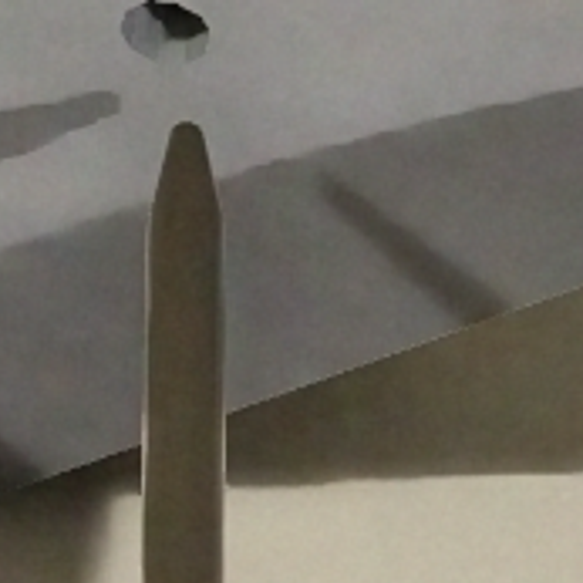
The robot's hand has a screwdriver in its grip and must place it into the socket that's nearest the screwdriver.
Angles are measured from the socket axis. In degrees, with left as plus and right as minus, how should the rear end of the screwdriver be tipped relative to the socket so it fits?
+5°
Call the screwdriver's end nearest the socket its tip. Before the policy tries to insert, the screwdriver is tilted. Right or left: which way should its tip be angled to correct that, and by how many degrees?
Right, 5 degrees
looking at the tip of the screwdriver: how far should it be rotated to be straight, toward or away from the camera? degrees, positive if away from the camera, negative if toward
-11°
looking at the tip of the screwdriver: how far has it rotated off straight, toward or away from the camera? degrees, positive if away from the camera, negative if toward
+11°
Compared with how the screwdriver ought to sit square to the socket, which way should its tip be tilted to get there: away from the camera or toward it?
Toward it
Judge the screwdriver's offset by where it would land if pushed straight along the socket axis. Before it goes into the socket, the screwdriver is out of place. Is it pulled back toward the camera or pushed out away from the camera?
Pushed out
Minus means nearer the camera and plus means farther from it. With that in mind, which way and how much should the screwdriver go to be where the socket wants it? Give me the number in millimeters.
-3 mm
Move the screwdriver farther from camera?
No
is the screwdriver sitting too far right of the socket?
yes
